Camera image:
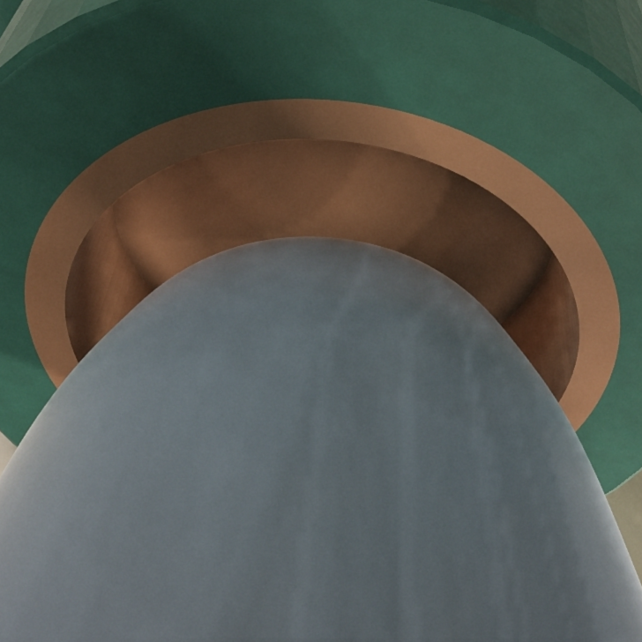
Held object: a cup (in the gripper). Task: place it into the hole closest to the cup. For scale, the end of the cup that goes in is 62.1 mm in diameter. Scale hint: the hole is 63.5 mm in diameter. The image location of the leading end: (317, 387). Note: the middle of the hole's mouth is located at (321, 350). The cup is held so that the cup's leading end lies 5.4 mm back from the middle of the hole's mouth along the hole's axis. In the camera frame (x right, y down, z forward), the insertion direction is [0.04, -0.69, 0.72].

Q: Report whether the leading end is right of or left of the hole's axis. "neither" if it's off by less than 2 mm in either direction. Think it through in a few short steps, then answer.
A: Leading end at (317, 387), hole at (321, 350)
Gap along the axis ≈ 5.4 mm
Pushed straight in, it lands at (320, 355)
Its miss has a component of 0.3 px left
Scale that way ≈ 7.99 px/mm
Offset = 0.3 / 7.99 = 0.0 mm
Answer: neither
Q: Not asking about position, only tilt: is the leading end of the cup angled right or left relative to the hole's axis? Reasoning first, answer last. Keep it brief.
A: Leading end at (317, 387)
30 mm back along its center line: (302, 602)
If it were straight, that would be at (293, 612)
The difference has a component of 8.2 px right
At about 10.01 px/mm, that's 8.2 / 10.01 = 0.8 mm
Its back end leans asin(0.8 / 30) = 2° that way, so its leading end points left
Answer: left
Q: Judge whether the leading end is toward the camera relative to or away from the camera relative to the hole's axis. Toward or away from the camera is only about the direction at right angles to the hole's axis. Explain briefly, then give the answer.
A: Leading end at (317, 387), hole at (321, 350)
Gap along the axis ≈ 5.4 mm
Pushed straight in, it lands at (320, 355)
Its miss has a component of 5.2 px away from the camera
Scale that way ≈ 5.44 px/mm
Offset = 5.2 / 5.44 = 1.0 mm
Answer: away
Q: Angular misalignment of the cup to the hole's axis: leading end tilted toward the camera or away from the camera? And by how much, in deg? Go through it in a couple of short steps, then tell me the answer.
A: Leading end at (317, 387)
30 mm back along its center line: (302, 602)
If it were straight, that would be at (293, 612)
The difference has a component of 9.7 px toward the camera
At about 5.07 px/mm, that's 9.7 / 5.07 = 1.9 mm
Its back end leans asin(1.9 / 30) = 4° that way, so its leading end points away from the camera
Answer: away, 4°
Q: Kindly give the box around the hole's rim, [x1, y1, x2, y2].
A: [64, 138, 577, 498]
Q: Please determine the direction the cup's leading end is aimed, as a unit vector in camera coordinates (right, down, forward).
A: [0.01, -0.65, 0.76]
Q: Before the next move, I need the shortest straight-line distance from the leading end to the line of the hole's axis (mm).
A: 1.0 mm
